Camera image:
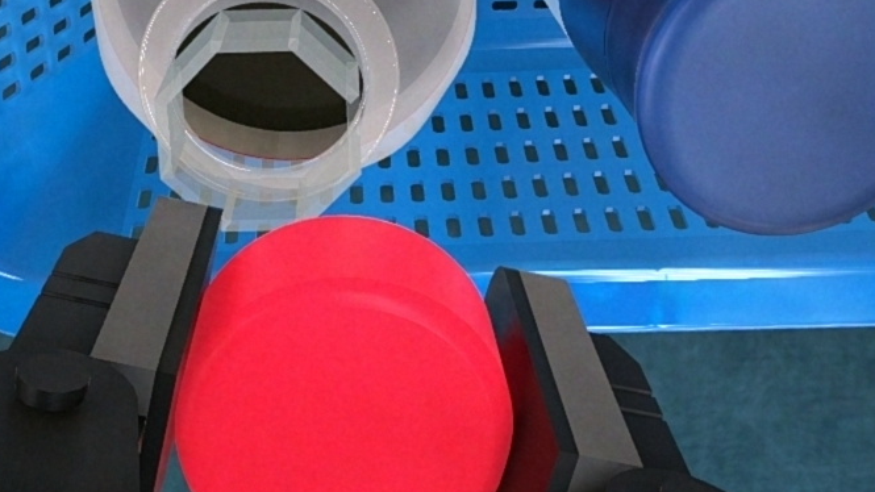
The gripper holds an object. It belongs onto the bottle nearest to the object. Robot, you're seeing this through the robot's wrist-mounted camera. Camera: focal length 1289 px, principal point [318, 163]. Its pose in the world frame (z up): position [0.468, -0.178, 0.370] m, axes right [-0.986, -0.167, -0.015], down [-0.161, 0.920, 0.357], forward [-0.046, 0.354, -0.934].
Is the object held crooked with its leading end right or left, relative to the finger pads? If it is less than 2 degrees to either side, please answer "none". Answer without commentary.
none

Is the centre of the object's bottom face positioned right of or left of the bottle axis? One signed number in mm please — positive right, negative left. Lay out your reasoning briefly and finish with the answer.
Leading end at [341, 348], bottle at [258, 137]
Gap along the axis ≈ 22.3 mm
Pushed straight on, it lands at [340, 251]
Its miss has a component of 90.0 px right
Scale that way ≈ 8.94 px/mm
Offset = 90.0 / 8.94 = 10.1 mm
Answer: +10.1

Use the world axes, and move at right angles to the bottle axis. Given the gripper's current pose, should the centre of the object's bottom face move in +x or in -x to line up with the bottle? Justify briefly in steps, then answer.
Move right ≈ -10.1 mm, along [-1.00, -0.10, 0.00]
Move away from the camera ≈ -13.1 mm, along [-0.10, 1.00, 0.00]
x: -10.1 × -1.0 + -13.1 × -0.1 = 11.4 mm
Answer: +x

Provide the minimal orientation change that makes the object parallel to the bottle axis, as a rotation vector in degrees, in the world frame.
[-1, 1, 0]

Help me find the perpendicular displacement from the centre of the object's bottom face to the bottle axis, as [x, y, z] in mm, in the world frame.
[11.3, -12.1, 0.0]

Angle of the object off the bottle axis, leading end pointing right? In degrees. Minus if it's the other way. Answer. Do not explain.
-1

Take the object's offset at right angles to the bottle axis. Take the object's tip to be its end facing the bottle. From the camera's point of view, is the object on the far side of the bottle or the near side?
The far side

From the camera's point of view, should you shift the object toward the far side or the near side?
The near side

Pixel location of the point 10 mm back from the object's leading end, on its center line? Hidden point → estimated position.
[342, 401]

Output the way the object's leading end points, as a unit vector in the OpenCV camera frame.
[0.00, -0.35, 0.94]

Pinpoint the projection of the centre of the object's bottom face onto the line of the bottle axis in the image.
[245, 218]

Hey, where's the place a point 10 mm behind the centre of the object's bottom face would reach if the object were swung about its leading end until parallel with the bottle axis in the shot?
[341, 402]
